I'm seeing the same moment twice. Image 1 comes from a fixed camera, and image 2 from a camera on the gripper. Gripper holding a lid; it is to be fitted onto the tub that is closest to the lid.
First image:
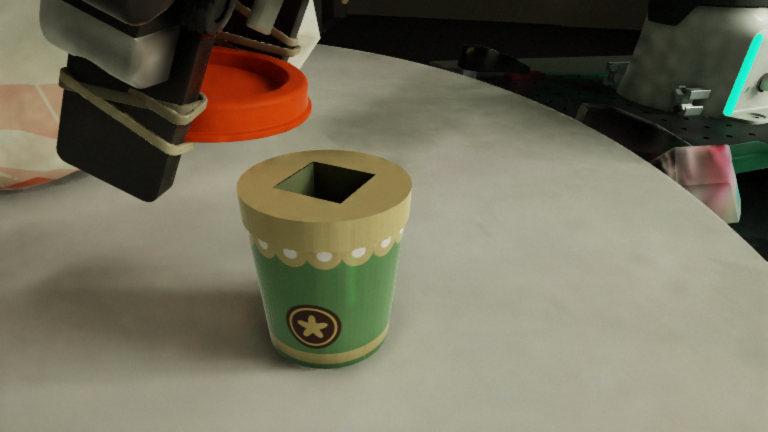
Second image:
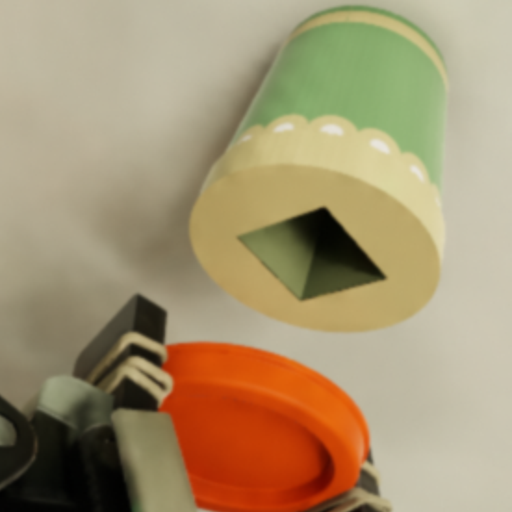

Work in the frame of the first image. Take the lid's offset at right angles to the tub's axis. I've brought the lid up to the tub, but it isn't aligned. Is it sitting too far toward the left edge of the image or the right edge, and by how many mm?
The left edge, 29 mm
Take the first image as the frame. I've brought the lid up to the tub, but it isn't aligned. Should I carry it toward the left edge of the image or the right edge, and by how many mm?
The right edge, 29 mm
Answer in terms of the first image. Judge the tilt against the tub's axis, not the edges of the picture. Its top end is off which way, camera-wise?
Toward the camera.
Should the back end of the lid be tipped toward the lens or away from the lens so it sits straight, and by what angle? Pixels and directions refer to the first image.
Away from the lens, 3°
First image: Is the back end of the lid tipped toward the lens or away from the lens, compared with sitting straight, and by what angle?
Toward the lens, 3°
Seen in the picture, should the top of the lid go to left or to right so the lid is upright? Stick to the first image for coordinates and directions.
left
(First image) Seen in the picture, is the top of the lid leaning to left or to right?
right
